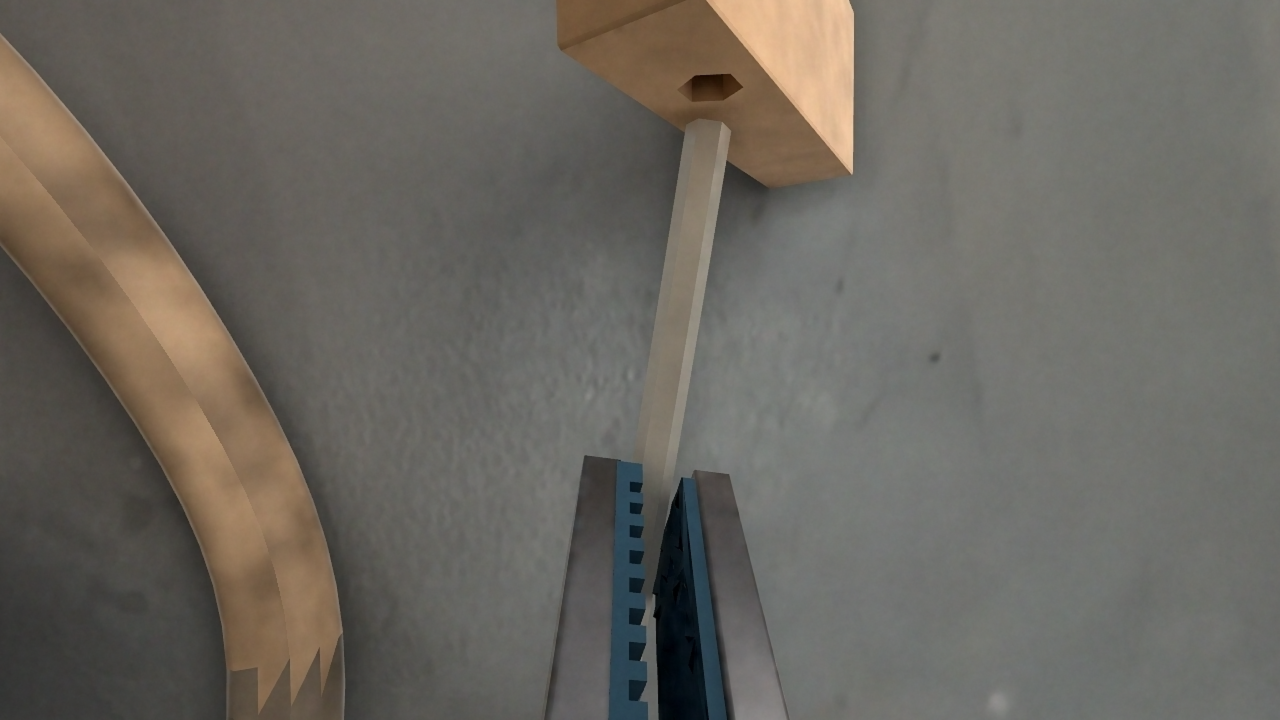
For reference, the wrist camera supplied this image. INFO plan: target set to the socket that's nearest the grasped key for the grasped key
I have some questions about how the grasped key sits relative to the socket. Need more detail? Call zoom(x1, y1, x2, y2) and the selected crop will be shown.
zoom(580, 0, 870, 290)
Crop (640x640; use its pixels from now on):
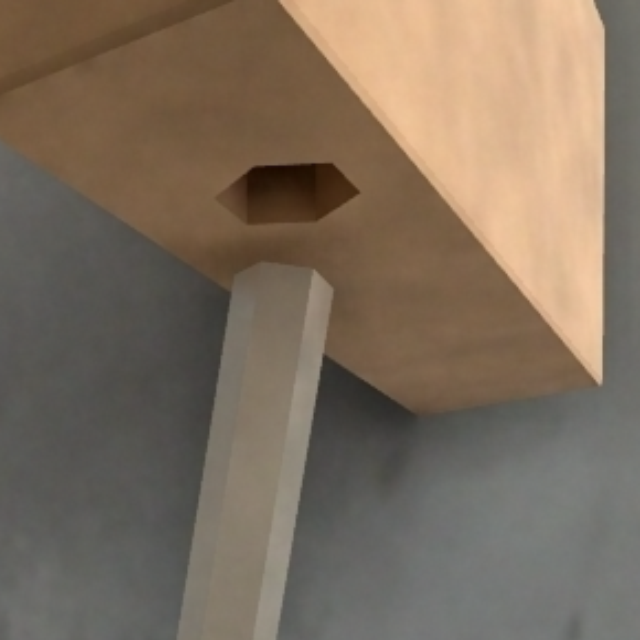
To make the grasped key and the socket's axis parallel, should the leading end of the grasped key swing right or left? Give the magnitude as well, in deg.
Left, 10 degrees
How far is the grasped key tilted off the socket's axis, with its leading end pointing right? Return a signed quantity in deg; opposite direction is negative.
+10
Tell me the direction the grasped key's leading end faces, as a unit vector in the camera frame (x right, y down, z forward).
[0.15, -0.99, -0.08]
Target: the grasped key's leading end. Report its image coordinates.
(284,281)
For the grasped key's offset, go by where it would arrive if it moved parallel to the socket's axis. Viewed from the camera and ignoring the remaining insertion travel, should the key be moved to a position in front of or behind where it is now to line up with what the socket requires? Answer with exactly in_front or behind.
in_front
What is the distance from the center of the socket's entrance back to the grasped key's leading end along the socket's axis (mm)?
2 mm
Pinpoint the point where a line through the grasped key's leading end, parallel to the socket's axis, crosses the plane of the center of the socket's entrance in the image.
(283,254)
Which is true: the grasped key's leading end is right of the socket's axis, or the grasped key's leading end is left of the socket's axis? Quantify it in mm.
0 mm
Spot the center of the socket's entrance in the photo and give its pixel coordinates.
(286,195)
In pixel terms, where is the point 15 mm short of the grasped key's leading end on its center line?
(250,491)
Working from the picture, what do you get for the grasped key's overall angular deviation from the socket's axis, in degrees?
10 degrees
